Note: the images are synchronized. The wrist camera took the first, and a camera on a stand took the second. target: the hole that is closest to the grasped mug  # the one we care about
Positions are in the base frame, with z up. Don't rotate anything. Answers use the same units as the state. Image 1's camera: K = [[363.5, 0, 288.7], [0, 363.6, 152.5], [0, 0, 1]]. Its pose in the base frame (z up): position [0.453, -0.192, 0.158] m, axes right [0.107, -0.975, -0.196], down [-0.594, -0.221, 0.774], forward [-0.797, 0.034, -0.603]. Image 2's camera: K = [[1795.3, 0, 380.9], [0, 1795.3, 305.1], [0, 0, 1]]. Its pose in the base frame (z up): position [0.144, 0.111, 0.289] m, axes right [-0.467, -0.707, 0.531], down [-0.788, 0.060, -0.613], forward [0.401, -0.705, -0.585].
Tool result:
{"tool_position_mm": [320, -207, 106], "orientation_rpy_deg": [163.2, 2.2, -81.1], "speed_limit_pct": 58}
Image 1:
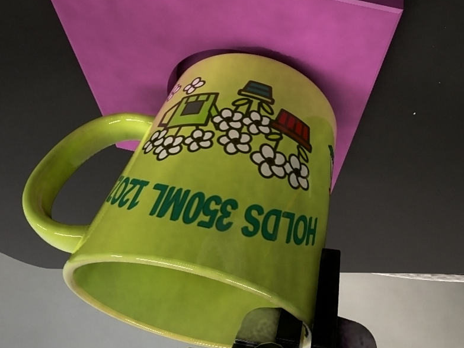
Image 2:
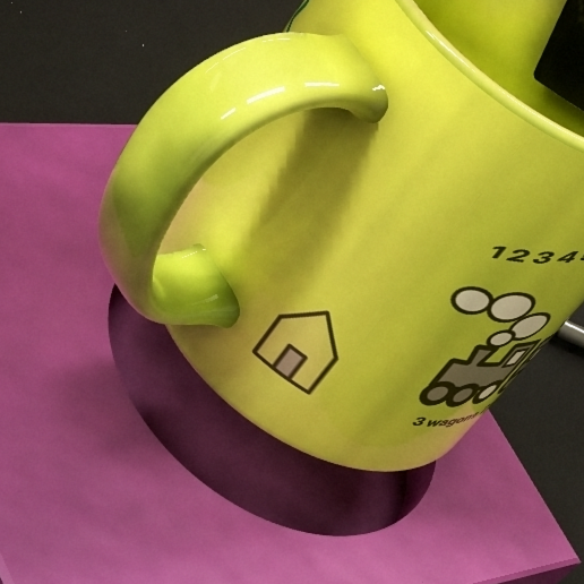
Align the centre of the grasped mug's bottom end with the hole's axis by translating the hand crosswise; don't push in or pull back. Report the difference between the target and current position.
[-6, 8, 0]

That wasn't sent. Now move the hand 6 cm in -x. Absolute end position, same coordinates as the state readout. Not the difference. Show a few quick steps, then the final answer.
Now at [320, -207, 106]
Move by [-60, 0, 0]
x: 320 - 60 = 260
y: -207 + 0 = -207
z: 106 + 0 = 106
Final answer: [260, -207, 106]
